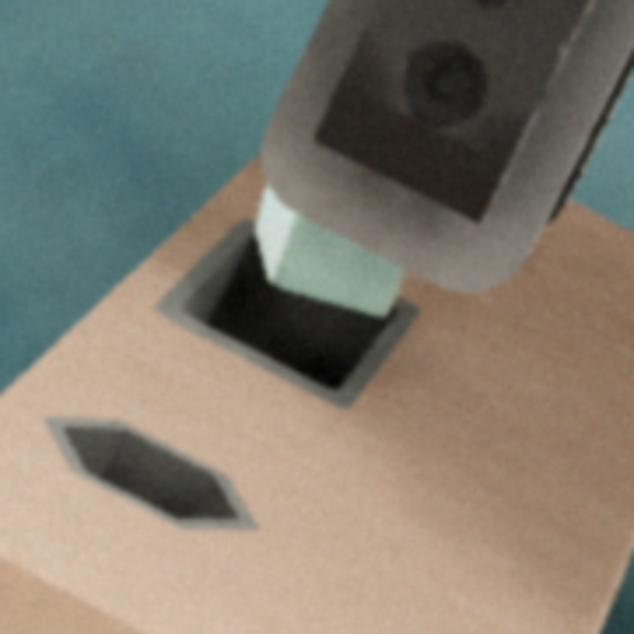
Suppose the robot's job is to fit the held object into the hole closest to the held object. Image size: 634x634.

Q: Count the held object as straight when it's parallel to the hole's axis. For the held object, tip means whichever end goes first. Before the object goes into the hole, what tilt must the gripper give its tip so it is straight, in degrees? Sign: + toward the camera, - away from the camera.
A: -4°
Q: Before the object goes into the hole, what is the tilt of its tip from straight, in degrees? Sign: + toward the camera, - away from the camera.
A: +4°
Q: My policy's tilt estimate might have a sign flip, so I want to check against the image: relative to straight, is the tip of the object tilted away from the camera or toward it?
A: The tip is tilted toward the camera.
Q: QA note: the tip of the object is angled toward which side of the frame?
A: Right
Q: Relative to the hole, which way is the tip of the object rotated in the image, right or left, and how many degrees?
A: Right, 9 degrees
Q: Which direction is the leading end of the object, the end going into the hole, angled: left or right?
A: right
